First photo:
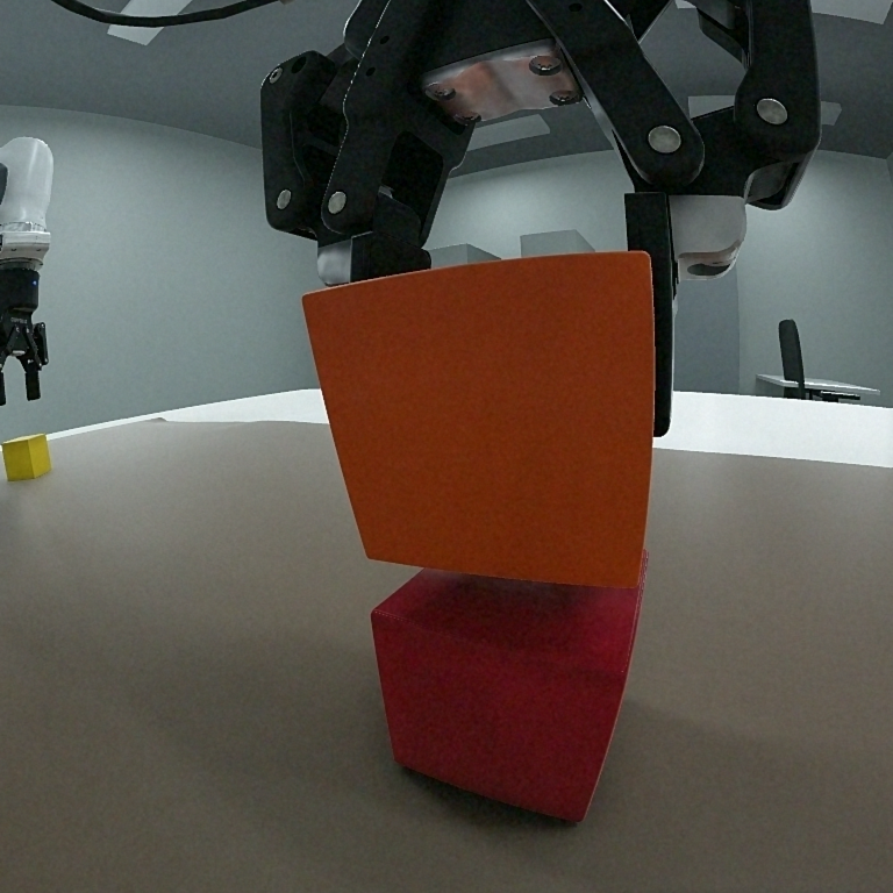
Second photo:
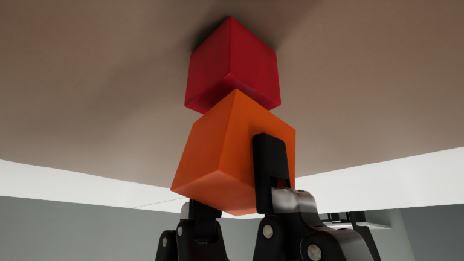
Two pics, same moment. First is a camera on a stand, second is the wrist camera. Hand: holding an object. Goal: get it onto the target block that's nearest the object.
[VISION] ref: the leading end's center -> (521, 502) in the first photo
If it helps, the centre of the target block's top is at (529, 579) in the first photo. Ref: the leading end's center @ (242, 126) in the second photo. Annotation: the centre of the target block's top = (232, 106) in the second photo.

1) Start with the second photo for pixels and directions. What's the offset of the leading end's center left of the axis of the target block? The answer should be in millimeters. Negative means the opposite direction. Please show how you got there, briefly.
Leading end at (242, 126), target block at (232, 106)
Gap along the axis ≈ 15.0 mm
Pushed straight on, it lands at (241, 107)
Its miss has a component of 9.7 px right
Scale that way ≈ 1.45 px/mm
Offset = 9.7 / 1.45 = 6.7 mm
Answer: -6.7

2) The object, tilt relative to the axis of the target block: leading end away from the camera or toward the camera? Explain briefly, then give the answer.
If it were straight, the object would be seen about 63° from end-on
It's seen about 54° from end-on
Its tail end leans 63 - 54 = 9° toward the camera, so its leading end points away from the camera
Answer: away

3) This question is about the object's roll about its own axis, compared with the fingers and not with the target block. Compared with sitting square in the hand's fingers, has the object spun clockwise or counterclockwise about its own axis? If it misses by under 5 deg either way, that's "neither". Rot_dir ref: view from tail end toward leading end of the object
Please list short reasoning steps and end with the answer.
Across its leading end, its midline runs from (211, 107) to (268, 142)
Square in the fingers, that would run from (215, 104) to (264, 144)
So it's rolled about 8° counterclockwise
Answer: counterclockwise

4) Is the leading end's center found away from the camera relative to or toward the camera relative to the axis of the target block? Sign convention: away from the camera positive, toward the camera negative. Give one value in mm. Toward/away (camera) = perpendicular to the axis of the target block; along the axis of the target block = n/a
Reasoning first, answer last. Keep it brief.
The second photo: leading end at (242, 126), target block at (232, 106)
The first photo: leading end at (521, 502), target block at (529, 579)
Let g be the gap along the axis, d the offset away from the second photo's camera, and s the offset to the right in the second photo
s ≈ 6.7 mm
In the second photo it looks 13.1 mm out along the axis: 0.84 g + 0.54 d - 0.01 s = 13.1
In the first photo it looks -2.0 mm across the axis (right is positive): 0.89 d - 0.45 s = -2.0
Solving: g = 14.9 mm, d = 1.1 mm
Answer: 1.1

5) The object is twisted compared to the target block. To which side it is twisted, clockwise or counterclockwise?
Counterclockwise
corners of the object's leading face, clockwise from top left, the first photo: (453, 450), (635, 454), (638, 591), (365, 560)
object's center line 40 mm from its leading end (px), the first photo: (503, 310)
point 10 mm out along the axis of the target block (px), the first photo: (530, 536)
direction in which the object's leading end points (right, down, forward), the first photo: [0.14, 0.91, 0.39]
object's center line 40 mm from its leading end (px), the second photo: (231, 182)
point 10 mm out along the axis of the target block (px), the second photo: (232, 118)
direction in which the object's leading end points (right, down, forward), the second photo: [0.18, -0.80, 0.57]
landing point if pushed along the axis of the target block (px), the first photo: (520, 565)

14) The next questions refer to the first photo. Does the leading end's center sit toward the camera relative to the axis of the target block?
no

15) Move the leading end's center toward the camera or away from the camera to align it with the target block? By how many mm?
toward, 6.5 mm

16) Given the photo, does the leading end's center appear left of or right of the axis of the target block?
left
